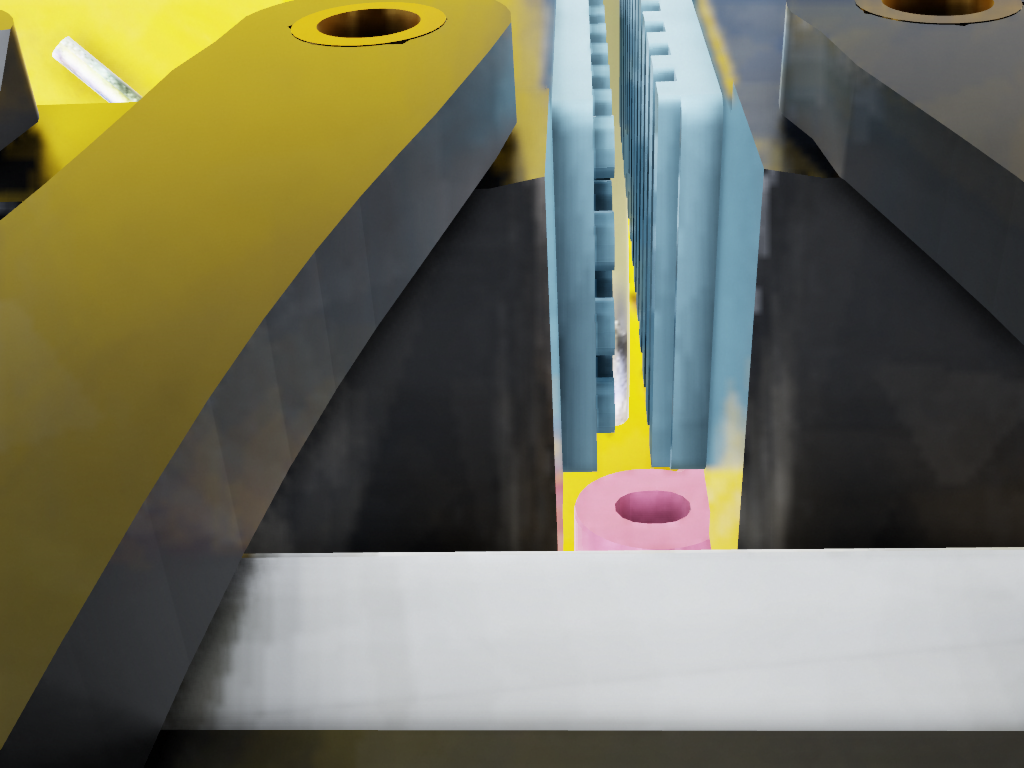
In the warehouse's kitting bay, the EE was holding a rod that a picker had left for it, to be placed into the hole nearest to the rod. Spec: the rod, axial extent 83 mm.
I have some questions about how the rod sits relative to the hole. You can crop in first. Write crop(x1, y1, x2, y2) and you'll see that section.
crop(300, 0, 900, 600)
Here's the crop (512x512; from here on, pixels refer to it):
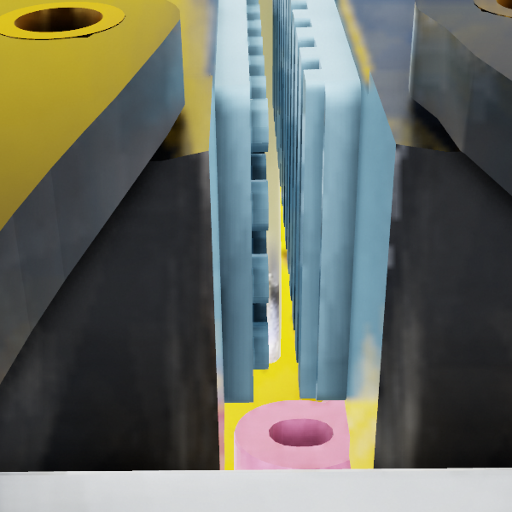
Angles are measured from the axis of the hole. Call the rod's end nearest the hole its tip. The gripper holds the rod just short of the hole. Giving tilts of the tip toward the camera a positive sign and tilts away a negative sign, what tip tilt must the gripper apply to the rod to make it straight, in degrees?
+7°
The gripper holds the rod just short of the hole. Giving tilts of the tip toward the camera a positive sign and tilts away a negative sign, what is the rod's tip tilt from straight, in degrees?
-7°
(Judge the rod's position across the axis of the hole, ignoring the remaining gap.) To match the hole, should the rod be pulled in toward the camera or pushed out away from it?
Pushed out
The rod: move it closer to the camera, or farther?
Farther
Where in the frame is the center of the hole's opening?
[301, 432]
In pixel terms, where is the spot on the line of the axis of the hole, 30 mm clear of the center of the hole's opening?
[306, 234]
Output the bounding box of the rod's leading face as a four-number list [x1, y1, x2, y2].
[255, 350, 280, 364]
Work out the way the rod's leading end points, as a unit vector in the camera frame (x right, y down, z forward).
[0.04, 0.84, 0.54]
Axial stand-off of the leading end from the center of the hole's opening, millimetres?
13.5 mm
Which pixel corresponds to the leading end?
[267, 357]
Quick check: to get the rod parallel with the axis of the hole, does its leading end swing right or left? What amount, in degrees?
0°
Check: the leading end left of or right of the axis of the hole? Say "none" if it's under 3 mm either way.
left
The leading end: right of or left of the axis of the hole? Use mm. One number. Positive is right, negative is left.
-4.8
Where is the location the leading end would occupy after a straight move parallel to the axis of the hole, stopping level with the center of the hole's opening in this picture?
[266, 443]
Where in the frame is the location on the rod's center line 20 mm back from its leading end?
[269, 224]
